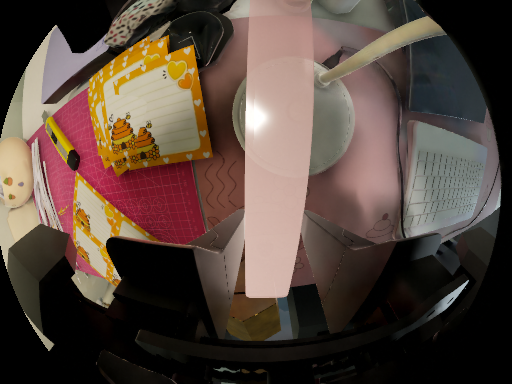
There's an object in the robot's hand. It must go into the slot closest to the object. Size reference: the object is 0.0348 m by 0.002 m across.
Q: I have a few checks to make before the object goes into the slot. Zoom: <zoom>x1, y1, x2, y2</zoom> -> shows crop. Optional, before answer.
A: <zoom>200, 164, 420, 384</zoom>
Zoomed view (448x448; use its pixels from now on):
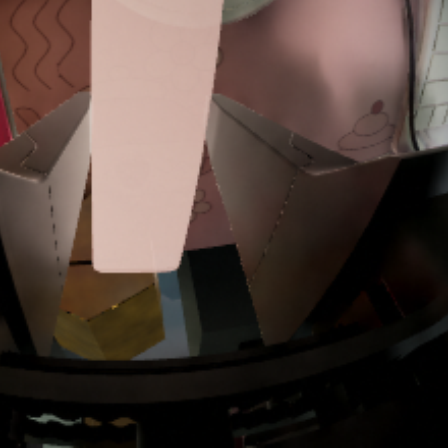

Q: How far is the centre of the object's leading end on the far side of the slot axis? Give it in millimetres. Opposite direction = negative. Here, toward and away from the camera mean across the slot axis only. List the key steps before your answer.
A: Leading end at (135, 270), slot at (90, 262)
Gap along the axis ≈ 3.0 mm
Pushed straight in, it lands at (136, 274)
Its miss has a component of 24.3 px toward the camera
Scale that way ≈ 1.74 px/mm
Offset = 24.3 / 1.74 = 14.0 mm
Final answer: -14.0

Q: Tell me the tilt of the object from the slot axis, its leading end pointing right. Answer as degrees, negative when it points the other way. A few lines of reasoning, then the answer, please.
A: Leading end at (135, 270)
50 mm back along its center line: (145, 180)
If it were straight, that would be at (115, 180)
The difference has a component of 28.4 px right
At about 3.05 px/mm, that's 28.4 / 3.05 = 9.3 mm
Its back end leans asin(9.3 / 50) = 11° that way, so its leading end points left
Final answer: -11

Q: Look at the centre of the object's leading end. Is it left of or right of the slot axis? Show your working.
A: Leading end at (135, 270), slot at (90, 262)
Gap along the axis ≈ 3.0 mm
Pushed straight in, it lands at (136, 274)
Its miss has a component of 40.5 px right
Scale that way ≈ 2.35 px/mm
Offset = 40.5 / 2.35 = 17.2 mm
Final answer: Right

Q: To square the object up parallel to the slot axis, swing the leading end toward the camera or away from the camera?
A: Toward

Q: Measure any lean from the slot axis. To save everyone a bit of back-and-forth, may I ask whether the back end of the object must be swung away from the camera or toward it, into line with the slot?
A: Away

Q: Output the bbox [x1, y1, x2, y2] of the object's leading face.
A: [94, 267, 176, 272]

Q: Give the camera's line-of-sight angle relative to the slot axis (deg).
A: 41

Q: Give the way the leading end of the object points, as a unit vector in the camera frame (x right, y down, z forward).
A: [-0.02, 0.94, 0.35]

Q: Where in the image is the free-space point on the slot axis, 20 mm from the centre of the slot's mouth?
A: (80, 232)
